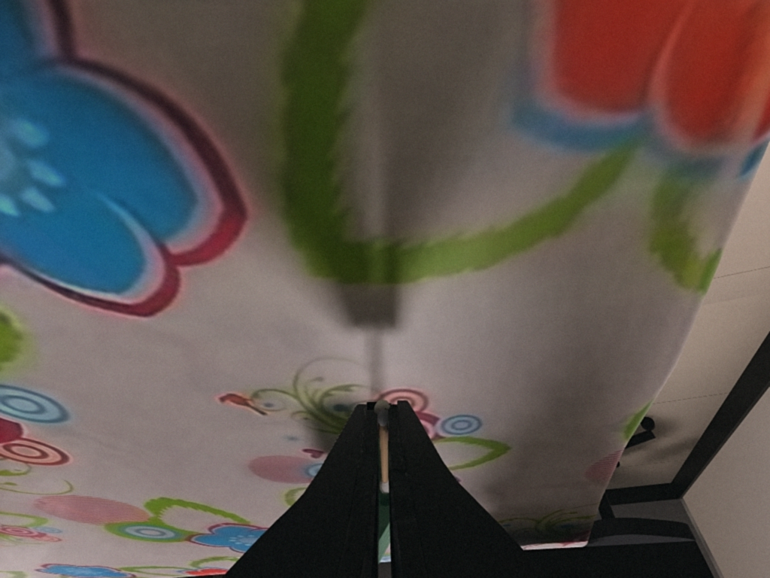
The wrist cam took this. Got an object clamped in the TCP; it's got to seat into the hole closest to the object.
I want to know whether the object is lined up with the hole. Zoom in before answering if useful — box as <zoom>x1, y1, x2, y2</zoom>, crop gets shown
<zoom>330, 430, 430, 530</zoom>
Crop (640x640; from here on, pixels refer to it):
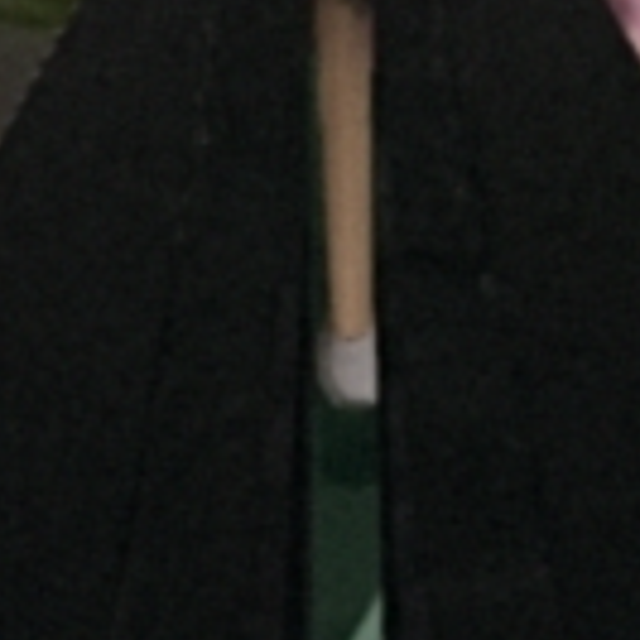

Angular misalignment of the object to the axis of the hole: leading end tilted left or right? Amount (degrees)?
Right, 1.1°

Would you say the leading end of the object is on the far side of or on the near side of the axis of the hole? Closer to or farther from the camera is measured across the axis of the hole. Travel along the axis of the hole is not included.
Far side

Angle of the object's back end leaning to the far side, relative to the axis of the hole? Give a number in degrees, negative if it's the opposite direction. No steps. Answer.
-1.3

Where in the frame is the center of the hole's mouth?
(352, 437)

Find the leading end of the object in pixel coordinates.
(353, 385)

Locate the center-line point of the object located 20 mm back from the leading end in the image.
(349, 265)

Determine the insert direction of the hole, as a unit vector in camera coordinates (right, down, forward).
[-0.01, 0.70, 0.71]

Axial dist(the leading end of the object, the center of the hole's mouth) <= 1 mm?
Yes

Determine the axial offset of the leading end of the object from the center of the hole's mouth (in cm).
0.1 cm

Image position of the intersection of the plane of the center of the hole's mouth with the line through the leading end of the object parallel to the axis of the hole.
(353, 389)

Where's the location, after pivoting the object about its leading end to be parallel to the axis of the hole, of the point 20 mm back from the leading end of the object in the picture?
(357, 256)
